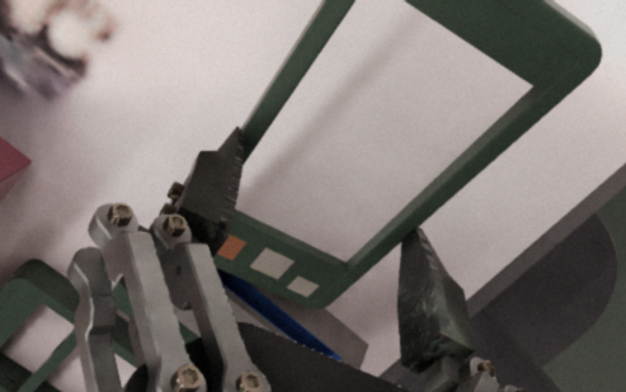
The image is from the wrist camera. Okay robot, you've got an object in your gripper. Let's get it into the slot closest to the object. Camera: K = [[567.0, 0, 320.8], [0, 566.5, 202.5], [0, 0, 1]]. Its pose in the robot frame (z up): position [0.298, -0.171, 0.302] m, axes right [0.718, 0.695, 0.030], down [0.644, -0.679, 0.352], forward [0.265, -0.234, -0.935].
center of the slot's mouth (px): (271, 311)
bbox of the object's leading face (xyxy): [176, 239, 314, 311]
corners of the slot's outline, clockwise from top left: (210, 253), (333, 352), (327, 366), (202, 267)
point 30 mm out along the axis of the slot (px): (308, 295)
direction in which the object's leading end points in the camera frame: [-0.51, 0.57, 0.64]
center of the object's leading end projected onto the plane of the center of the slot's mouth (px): (243, 279)
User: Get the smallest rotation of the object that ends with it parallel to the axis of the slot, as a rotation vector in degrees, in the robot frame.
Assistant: [8, 5, -8]
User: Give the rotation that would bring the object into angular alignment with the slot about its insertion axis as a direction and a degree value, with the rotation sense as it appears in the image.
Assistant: clockwise 11 deg
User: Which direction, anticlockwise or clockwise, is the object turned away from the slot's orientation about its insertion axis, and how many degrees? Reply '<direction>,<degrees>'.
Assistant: anticlockwise,11
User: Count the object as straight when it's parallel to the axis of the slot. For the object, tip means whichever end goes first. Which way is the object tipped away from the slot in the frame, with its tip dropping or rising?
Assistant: dropping
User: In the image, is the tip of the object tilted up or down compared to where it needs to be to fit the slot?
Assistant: down
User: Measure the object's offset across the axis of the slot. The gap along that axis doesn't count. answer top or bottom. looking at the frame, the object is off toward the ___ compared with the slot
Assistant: top
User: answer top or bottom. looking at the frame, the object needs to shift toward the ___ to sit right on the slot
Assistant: bottom
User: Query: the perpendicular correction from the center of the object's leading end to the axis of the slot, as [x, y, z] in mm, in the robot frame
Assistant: [19.6, -2.3, 3.5]
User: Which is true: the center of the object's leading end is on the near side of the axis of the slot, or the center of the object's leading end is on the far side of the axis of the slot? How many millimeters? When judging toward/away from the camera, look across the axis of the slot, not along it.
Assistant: near side, 6.1 mm
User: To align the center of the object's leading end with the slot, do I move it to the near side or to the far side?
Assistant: far side
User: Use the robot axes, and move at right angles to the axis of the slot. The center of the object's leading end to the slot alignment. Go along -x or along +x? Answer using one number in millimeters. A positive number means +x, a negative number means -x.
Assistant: +19.6
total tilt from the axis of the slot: 13°
